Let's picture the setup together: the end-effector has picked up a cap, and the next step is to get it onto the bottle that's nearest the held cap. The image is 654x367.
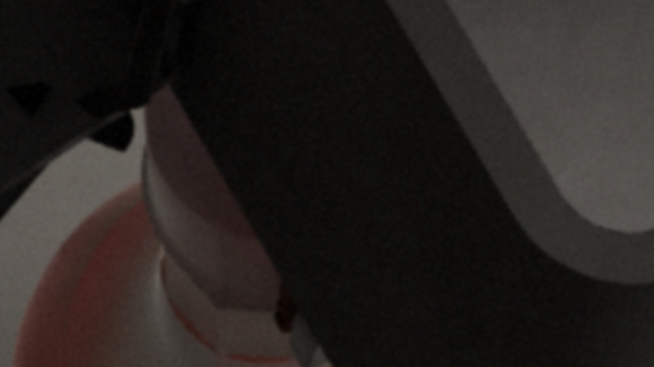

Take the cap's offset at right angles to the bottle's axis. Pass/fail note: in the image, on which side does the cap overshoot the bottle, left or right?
Right
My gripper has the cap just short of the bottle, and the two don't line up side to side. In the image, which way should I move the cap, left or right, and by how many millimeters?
Left, 1.9 mm
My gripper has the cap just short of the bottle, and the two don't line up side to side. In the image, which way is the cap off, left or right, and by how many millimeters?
Right, 1.9 mm
